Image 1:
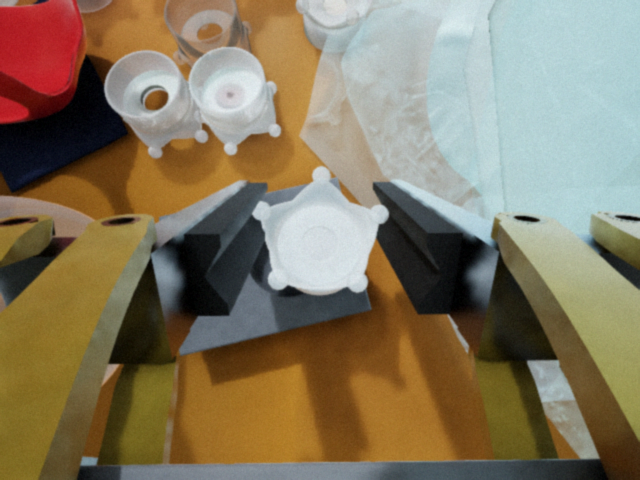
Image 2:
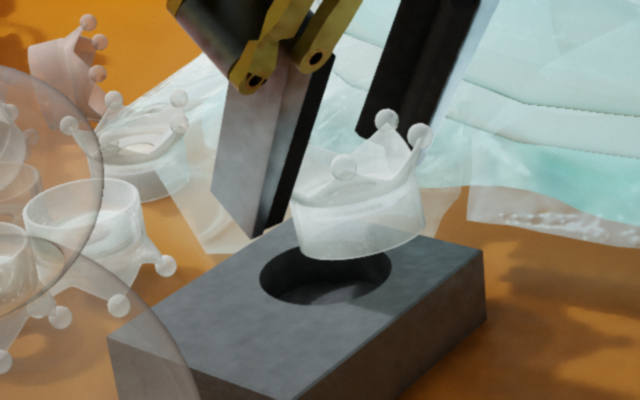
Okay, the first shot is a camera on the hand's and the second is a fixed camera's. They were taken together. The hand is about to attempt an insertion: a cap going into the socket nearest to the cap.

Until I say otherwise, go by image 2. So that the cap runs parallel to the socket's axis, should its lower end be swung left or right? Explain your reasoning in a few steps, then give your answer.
Lower end at (363, 235)
30 mm back along its center line: (341, 141)
If it were straight, that would be at (353, 144)
The difference has a component of 11.0 px left
At about 3.42 px/mm, that's 11.0 / 3.42 = 3.2 mm
Its rear end leans asin(3.2 / 30) = 6° that way, so its lower end points right
Answer: left
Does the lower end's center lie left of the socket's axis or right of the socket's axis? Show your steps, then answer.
Lower end at (363, 235), socket at (325, 271)
Gap along the axis ≈ 5.7 mm
Pushed straight in, it lands at (364, 252)
Its miss has a component of 41.3 px right
Scale that way ≈ 3.34 px/mm
Offset = 41.3 / 3.34 = 12.4 mm
Answer: right
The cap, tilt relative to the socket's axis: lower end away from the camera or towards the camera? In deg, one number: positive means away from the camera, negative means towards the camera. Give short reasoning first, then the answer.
If it were straight, the cap would be seen about 63° from end-on
It's seen about 72° from end-on
Its rear end leans 72 - 63 = 9° away from the camera, so its lower end points towards the camera
Answer: -9
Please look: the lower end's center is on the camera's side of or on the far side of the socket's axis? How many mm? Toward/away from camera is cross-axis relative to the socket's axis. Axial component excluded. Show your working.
Lower end at (363, 235), socket at (325, 271)
Gap along the axis ≈ 5.7 mm
Pushed straight in, it lands at (364, 252)
Its miss has a component of 14.5 px away from the camera
Scale that way ≈ 1.57 px/mm
Offset = 14.5 / 1.57 = 9.2 mm
Answer: far side, 9.2 mm
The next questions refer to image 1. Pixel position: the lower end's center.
(319, 253)
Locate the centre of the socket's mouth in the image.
(287, 255)
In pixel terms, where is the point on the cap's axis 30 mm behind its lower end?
(319, 228)
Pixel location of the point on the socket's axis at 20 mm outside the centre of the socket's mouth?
(282, 249)
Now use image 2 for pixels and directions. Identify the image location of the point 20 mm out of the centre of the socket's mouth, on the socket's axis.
(318, 211)
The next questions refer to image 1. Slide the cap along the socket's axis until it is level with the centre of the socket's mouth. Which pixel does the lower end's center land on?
(319, 255)
